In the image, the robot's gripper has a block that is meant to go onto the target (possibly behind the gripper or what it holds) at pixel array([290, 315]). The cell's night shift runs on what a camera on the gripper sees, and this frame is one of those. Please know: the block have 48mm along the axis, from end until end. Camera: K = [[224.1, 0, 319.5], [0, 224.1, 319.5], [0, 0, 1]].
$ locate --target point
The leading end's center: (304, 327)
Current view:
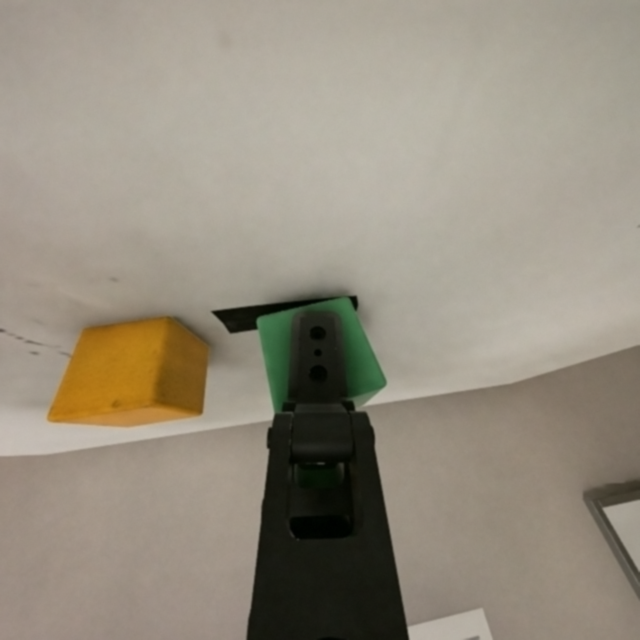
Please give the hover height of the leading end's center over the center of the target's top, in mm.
12.6 mm

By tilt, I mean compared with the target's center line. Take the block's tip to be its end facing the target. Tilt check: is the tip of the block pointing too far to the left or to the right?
left

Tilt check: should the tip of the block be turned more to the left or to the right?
right

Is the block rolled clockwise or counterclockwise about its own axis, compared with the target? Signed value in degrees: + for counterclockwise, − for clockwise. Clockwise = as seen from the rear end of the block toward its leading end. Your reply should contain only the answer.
-1

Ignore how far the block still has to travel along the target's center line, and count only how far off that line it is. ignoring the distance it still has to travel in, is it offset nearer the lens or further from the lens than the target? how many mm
nearer the lens, 5.9 mm

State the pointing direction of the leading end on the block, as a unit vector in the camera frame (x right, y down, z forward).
[-0.29, -0.83, 0.47]

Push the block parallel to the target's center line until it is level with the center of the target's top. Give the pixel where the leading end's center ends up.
(302, 308)

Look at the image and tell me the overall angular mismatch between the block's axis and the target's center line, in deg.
9°
